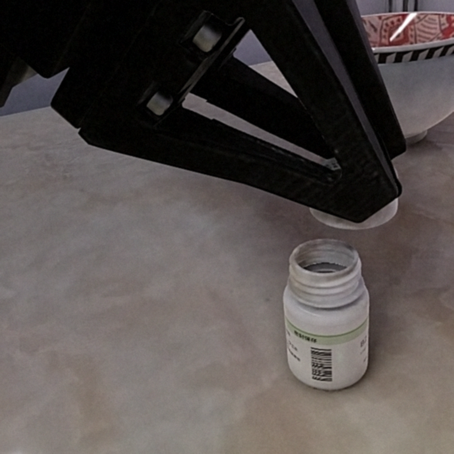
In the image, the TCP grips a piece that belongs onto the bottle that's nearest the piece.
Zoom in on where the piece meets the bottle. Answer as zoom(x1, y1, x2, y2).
zoom(214, 110, 454, 350)
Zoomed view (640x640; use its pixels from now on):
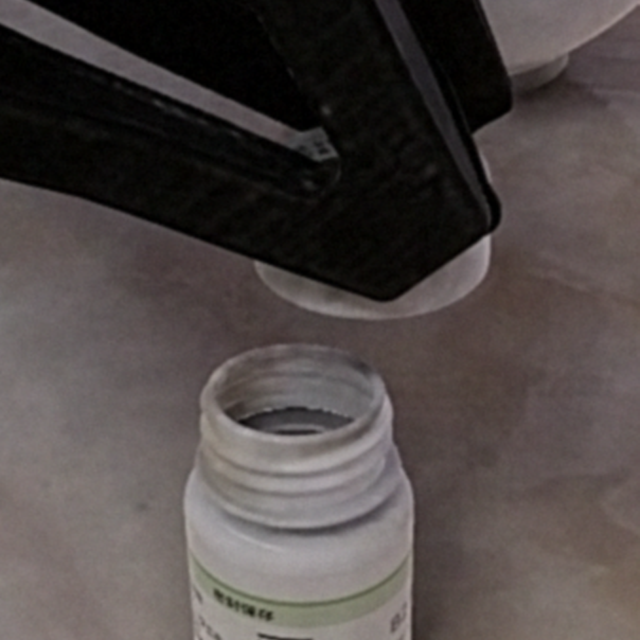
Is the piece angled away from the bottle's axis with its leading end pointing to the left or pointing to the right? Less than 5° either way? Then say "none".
none
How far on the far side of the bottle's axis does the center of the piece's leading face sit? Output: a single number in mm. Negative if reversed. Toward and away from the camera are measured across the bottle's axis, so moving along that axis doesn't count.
-1
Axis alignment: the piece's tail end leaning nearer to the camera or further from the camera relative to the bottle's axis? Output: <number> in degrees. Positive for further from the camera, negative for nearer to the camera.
-4
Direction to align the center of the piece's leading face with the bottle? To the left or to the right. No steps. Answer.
left
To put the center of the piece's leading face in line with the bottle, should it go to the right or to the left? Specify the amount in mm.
9 mm left
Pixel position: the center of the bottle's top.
[293, 389]
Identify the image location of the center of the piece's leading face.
[369, 256]
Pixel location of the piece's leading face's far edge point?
[366, 200]
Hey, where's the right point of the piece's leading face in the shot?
[488, 255]
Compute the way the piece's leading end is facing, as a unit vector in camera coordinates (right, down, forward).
[0.12, 0.83, 0.54]
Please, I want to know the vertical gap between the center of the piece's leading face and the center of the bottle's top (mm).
19
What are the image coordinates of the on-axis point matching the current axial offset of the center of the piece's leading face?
[289, 256]
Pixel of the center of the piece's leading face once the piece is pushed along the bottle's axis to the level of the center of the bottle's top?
[369, 391]
